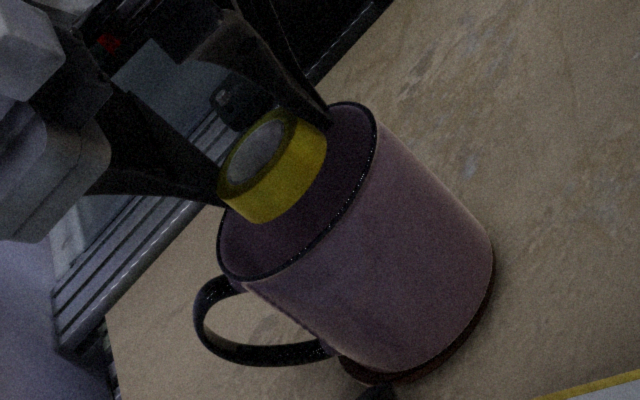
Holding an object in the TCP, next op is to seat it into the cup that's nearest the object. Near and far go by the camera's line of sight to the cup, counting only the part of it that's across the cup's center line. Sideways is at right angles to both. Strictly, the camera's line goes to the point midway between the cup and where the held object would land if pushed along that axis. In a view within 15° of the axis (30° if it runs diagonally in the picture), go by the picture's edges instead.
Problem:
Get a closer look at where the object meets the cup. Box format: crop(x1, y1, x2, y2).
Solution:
crop(160, 40, 470, 350)
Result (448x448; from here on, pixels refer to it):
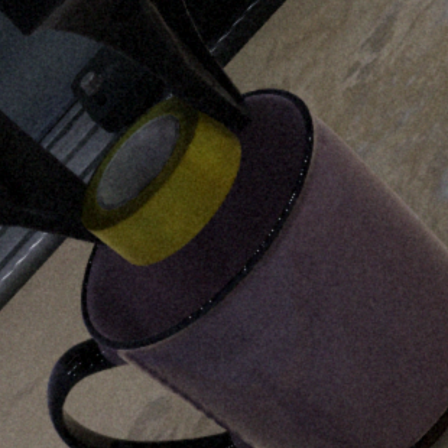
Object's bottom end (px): (181, 197)
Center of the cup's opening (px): (192, 214)
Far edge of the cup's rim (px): (145, 174)
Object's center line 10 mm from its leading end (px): (156, 177)
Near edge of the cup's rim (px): (249, 262)
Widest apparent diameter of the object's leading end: 165 px
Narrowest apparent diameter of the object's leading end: 70 px
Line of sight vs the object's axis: 65°
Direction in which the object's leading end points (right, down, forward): [0.68, 0.57, 0.46]
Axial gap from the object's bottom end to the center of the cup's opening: 0.005 m
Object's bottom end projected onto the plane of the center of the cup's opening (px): (192, 207)
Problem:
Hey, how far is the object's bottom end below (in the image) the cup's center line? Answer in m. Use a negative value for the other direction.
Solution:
-0.002
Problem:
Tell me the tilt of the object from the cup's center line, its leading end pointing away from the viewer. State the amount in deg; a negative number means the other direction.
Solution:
-1
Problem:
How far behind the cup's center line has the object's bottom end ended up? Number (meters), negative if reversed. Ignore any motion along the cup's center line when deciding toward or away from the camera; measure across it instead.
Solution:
+0.003
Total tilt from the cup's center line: 1°
